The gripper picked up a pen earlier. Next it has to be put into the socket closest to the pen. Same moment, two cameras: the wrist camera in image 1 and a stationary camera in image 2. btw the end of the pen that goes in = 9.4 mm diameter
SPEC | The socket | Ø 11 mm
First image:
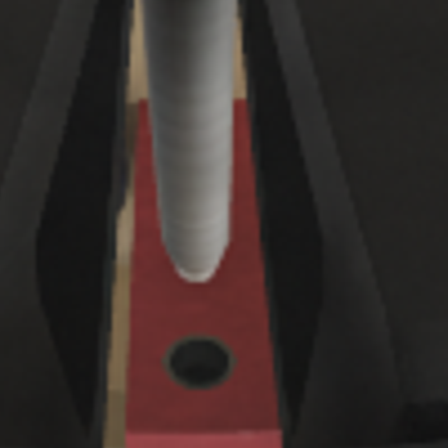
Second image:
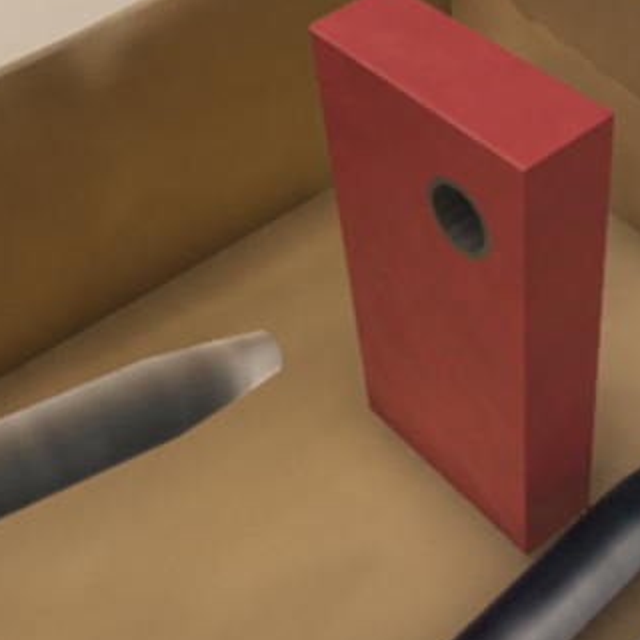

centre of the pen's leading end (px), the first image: (196, 268)
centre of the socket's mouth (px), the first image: (199, 361)
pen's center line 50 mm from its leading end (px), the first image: (192, 154)
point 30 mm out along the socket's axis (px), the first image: (195, 287)
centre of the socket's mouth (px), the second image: (458, 218)
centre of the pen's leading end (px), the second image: (269, 350)
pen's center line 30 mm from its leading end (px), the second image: (63, 440)
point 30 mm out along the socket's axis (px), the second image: (288, 327)
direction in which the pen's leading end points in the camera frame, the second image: [0.80, -0.34, 0.50]
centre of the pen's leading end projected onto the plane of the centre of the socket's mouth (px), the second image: (457, 229)
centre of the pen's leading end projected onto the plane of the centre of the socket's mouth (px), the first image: (200, 352)

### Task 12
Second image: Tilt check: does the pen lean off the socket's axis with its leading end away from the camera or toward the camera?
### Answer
away

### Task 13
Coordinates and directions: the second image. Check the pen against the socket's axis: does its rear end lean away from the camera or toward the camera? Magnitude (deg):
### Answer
toward, 10°

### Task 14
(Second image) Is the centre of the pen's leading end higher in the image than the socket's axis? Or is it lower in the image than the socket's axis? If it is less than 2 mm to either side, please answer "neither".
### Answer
neither

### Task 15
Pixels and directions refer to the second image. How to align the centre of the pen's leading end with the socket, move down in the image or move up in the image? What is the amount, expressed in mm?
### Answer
up, 1.2 mm

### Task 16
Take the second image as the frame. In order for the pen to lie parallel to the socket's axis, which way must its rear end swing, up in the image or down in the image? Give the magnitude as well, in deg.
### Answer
down, 8°

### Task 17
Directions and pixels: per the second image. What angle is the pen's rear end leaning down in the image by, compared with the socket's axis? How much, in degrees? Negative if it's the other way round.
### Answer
-8

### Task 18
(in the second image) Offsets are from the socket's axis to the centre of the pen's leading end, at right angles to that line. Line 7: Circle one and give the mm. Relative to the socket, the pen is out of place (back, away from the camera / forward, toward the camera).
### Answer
Back, away from the camera, 1.9 mm

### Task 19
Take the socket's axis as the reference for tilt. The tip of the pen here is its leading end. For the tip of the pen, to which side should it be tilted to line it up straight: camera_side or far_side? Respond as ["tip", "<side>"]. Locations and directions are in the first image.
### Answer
["tip", "camera_side"]
